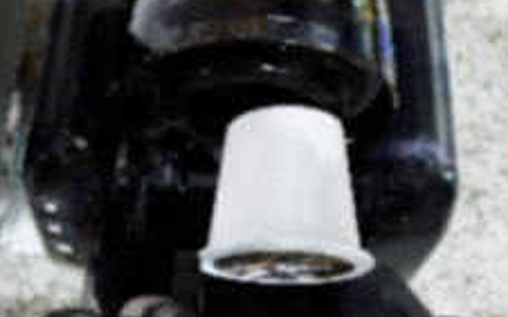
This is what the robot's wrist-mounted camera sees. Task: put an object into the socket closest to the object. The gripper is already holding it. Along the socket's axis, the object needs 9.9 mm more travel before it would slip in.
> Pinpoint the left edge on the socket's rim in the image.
(180, 115)

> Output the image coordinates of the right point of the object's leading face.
(342, 133)

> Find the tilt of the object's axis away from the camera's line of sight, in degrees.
65°

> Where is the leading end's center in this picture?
(283, 133)

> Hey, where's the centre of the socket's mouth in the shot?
(248, 116)

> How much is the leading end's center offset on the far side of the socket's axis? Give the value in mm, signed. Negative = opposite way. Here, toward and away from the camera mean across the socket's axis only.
-9

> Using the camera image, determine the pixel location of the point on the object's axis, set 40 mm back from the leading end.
(282, 257)

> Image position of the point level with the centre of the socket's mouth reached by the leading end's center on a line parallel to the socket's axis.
(284, 104)

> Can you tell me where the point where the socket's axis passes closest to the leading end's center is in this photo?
(247, 143)

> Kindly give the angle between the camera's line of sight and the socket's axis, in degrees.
65°

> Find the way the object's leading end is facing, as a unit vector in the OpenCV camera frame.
[0.05, -0.96, 0.27]

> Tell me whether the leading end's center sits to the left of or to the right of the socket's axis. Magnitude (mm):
right, 12 mm
